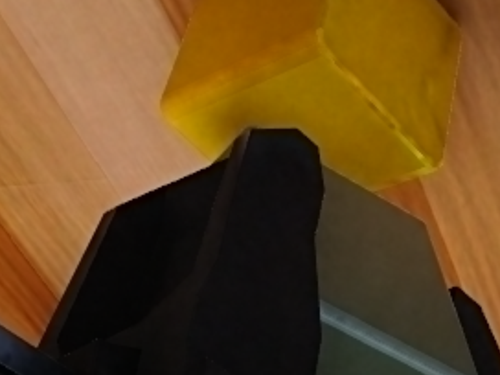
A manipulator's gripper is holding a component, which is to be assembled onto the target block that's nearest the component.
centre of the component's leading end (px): x=269, y=245
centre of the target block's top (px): x=296, y=144
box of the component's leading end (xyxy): [110, 114, 429, 357]
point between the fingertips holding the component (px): x=308, y=257
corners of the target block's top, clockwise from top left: x=154, y=115, x=318, y=42, x=442, y=174, x=278, y=229
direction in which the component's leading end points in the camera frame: [-0.07, -0.57, 0.82]
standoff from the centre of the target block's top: 18 mm
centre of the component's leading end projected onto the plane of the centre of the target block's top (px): x=296, y=142
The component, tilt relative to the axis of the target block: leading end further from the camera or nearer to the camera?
further
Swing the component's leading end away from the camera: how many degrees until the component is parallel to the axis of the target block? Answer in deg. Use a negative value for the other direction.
-16.4
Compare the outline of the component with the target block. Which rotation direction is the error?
Counterclockwise
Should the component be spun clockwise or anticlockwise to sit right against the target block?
clockwise
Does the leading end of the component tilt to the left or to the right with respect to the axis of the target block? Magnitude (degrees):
left, 15.5°
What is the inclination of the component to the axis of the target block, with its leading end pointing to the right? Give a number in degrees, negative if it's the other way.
-15.5
